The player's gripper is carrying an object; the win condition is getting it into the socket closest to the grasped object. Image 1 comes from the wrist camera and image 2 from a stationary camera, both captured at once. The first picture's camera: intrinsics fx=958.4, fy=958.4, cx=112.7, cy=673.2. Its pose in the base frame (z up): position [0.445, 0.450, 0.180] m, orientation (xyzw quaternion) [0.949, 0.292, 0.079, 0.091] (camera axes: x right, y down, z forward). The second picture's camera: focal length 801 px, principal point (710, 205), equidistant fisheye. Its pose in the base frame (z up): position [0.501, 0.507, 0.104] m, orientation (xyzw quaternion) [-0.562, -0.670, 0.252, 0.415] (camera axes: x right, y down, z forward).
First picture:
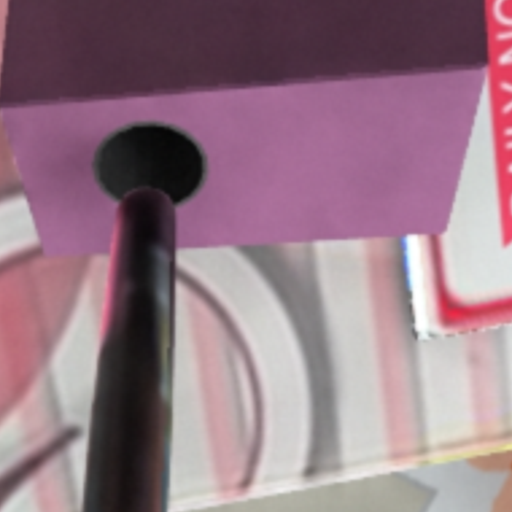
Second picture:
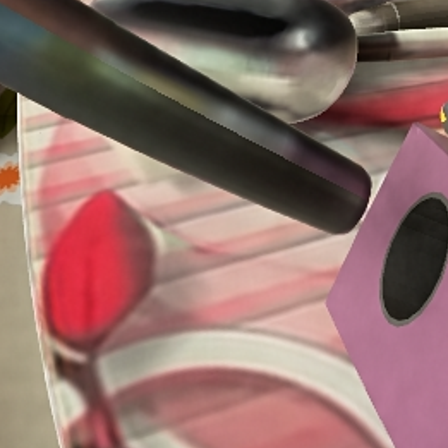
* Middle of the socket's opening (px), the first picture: (150, 168)
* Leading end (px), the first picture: (147, 205)
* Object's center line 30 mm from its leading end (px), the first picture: (131, 419)
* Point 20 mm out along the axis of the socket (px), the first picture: (142, 304)
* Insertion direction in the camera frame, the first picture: [0.06, -0.96, 0.28]
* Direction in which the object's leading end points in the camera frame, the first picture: [0.07, -0.94, 0.33]
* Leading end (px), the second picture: (358, 206)
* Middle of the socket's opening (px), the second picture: (414, 258)
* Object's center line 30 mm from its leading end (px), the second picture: (81, 65)
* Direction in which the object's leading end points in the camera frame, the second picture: [0.61, 0.39, 0.69]
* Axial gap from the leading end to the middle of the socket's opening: 0.83 cm
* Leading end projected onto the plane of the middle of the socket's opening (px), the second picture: (428, 234)
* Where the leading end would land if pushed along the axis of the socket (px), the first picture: (150, 149)
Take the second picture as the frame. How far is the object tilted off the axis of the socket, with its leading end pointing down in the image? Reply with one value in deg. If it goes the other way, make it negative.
3
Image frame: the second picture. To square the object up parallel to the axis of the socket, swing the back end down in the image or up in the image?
Down
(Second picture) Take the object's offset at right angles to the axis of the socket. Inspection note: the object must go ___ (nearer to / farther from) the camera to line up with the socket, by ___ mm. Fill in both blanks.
Farther from, 1.1 mm
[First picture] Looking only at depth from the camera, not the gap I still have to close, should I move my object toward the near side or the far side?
Toward the far side.
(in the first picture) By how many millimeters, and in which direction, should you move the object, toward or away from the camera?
3.0 mm away from the camera
